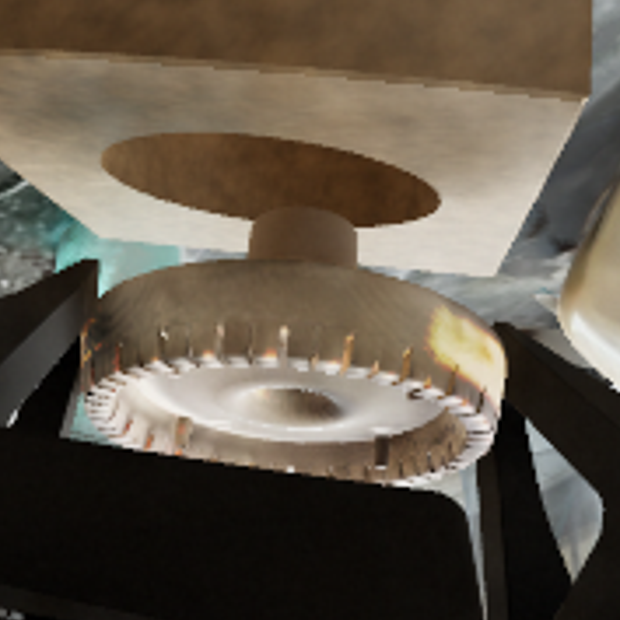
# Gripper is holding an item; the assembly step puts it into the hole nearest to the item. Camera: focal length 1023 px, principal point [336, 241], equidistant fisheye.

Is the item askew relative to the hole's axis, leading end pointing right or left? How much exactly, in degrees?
Left, 1°

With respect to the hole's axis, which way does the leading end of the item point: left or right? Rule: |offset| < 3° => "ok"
ok

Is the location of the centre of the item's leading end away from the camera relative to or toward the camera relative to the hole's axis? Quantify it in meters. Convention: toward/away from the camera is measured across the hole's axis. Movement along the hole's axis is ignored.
Unclear from this view: probably between 0.004 m toward and 0.008 m away. A closer look or another angle would help.

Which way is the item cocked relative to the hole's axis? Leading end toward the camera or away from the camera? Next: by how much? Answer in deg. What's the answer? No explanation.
Away, 18°
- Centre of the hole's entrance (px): [269, 186]
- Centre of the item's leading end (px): [304, 232]
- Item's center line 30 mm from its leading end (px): [290, 391]
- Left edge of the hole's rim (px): [101, 166]
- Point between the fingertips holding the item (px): [294, 321]
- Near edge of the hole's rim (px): [272, 136]
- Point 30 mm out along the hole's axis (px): [248, 355]
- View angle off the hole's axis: 76°
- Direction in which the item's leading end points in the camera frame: [0.06, -0.87, 0.49]
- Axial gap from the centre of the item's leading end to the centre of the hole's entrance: 0.007 m
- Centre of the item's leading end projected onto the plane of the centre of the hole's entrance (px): [309, 193]
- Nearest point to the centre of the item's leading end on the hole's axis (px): [264, 226]
